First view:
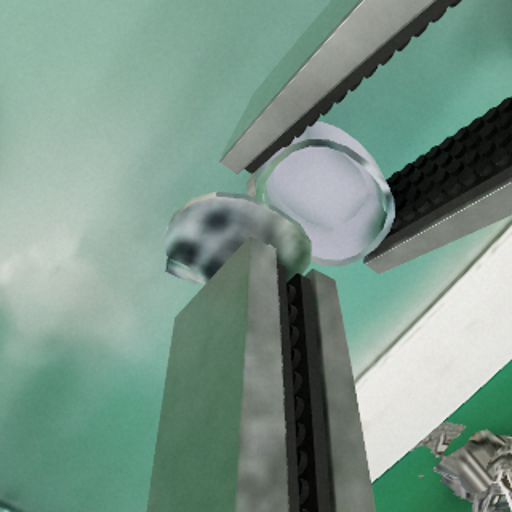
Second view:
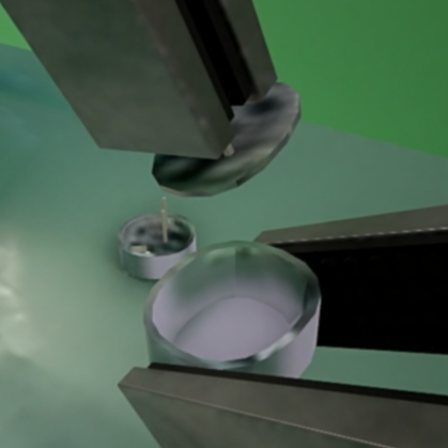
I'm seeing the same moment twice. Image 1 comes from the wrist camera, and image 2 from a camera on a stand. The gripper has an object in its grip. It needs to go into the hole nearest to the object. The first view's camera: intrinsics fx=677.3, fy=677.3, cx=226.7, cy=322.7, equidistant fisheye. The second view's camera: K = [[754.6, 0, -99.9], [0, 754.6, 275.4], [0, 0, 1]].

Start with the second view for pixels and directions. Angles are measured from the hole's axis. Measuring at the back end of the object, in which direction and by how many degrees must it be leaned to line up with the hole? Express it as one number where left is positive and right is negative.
-19°
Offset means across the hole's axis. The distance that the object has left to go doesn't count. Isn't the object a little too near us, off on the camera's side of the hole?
No
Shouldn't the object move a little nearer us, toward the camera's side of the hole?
Yes
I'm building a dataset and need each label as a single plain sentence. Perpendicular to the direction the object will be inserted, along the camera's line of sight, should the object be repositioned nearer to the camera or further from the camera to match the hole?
It should be repositioned nearer to the camera.
